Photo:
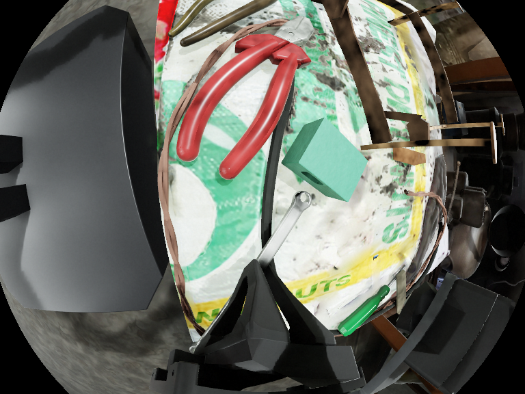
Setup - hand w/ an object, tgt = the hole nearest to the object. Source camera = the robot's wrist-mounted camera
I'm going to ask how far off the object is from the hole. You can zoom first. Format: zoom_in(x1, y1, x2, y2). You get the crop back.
zoom_in(250, 140, 360, 250)
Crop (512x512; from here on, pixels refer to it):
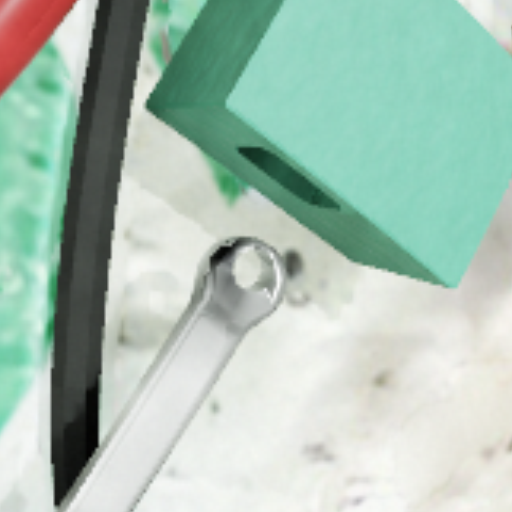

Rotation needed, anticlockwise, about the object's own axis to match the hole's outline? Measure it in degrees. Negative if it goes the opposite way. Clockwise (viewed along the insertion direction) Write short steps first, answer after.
Across its leading end, its midline runs from (242, 228) to (284, 256)
Matched to the hole, that would run from (244, 228) to (282, 256)
So it's rolled about 15° anticlockwise
Answer: -15

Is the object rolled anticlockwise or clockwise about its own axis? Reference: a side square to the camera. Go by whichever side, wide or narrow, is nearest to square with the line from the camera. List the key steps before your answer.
Across its leading end, its midline runs from (242, 228) to (284, 256)
Square to the camera, that would run from (241, 228) to (286, 256)
So it's rolled about 15° clockwise
Answer: Clockwise

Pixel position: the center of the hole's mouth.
(287, 177)

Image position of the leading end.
(263, 242)

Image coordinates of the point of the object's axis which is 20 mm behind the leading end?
(198, 349)

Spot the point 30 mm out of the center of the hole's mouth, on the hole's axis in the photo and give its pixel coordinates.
(199, 330)

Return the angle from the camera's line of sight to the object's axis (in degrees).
83

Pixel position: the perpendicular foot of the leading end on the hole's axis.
(250, 242)

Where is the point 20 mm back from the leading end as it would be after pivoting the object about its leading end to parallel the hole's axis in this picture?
(200, 350)

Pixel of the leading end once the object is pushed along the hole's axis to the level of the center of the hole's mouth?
(302, 174)
